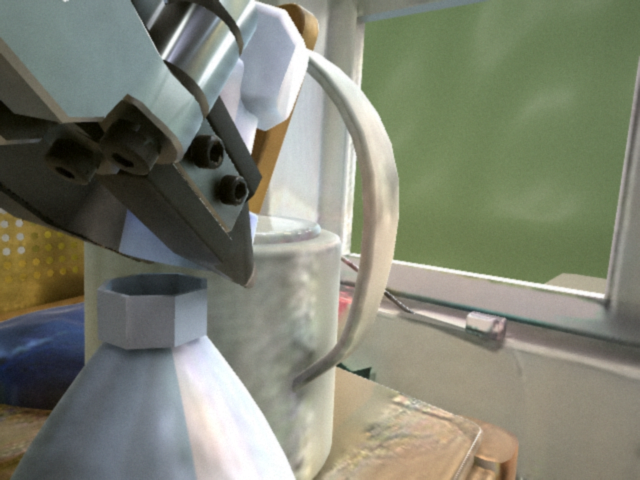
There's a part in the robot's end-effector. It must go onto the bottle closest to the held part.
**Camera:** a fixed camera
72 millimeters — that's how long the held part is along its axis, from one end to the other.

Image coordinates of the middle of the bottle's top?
(155, 283)
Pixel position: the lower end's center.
(185, 261)
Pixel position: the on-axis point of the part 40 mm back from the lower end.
(216, 112)
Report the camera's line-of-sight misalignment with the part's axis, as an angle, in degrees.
86°
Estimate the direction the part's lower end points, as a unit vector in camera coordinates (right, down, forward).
[-0.19, 0.98, -0.03]
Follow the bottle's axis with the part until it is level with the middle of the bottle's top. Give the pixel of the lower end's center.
(185, 281)
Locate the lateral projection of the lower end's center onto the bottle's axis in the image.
(155, 263)
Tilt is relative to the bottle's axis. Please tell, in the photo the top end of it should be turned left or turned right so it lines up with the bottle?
left
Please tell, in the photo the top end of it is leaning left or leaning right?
right
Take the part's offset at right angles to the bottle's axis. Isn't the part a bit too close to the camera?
No
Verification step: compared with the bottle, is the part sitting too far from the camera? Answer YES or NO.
YES
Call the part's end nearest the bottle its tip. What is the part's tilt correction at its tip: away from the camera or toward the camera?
The tip needs 6° away from the camera.
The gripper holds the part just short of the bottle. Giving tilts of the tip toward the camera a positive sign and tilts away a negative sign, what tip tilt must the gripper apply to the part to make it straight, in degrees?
-6°
